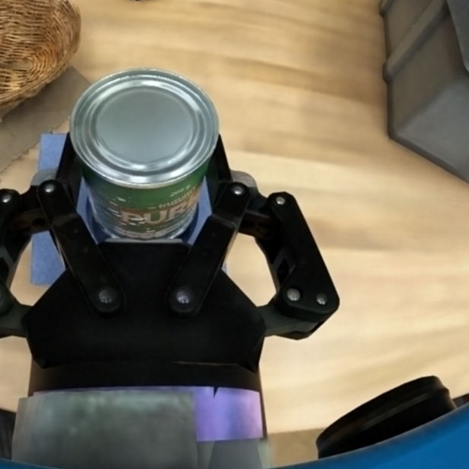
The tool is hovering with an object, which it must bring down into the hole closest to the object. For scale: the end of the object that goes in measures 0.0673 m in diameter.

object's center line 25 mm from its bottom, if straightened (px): [144, 183]
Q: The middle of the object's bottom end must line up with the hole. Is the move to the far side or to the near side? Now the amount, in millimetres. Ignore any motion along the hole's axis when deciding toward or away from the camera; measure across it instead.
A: 4.9 mm to the near side
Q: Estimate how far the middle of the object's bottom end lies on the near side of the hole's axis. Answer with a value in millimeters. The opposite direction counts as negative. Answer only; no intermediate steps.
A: -4.9
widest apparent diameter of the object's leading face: 107 px
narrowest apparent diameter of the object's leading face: 95 px
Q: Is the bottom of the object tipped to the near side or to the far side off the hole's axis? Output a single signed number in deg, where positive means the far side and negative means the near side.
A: -10
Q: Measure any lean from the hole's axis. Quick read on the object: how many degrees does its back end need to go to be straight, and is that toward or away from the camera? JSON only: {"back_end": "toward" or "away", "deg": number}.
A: {"back_end": "toward", "deg": 10}
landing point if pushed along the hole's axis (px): [143, 199]
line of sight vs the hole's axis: 15 degrees
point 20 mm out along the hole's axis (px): [142, 197]
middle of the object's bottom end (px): [143, 196]
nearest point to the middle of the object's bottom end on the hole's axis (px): [142, 203]
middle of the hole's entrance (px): [142, 206]
